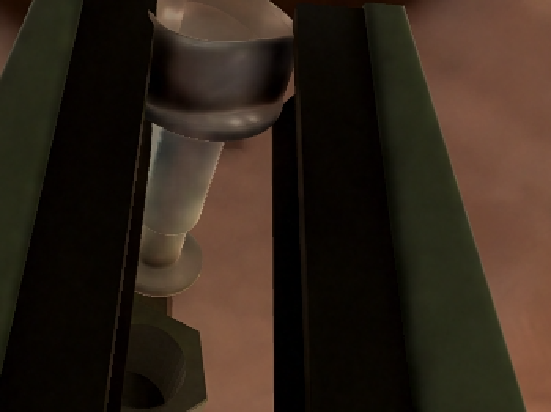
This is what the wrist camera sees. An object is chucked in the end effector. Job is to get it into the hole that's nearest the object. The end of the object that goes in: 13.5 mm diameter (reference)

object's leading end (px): (153, 261)
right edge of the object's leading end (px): (199, 275)
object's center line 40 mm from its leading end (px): (217, 23)
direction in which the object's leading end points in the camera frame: [-0.26, 0.77, 0.58]
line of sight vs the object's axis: 42.2 degrees
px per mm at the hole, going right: 6.1
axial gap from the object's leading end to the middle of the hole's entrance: 29 mm
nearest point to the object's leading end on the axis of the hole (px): (176, 265)
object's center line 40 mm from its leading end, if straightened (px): (222, 47)
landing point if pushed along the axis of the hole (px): (121, 362)
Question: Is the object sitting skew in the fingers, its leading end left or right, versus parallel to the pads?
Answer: left
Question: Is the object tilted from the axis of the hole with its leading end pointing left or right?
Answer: right
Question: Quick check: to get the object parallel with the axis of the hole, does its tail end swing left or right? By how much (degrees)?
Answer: right, 2.0 degrees
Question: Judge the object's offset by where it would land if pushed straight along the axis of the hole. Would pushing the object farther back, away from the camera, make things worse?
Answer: No
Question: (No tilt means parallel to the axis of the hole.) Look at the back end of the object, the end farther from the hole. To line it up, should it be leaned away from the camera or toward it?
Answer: Toward it
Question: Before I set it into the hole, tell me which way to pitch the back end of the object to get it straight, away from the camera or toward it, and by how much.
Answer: Toward the camera by 5.9°
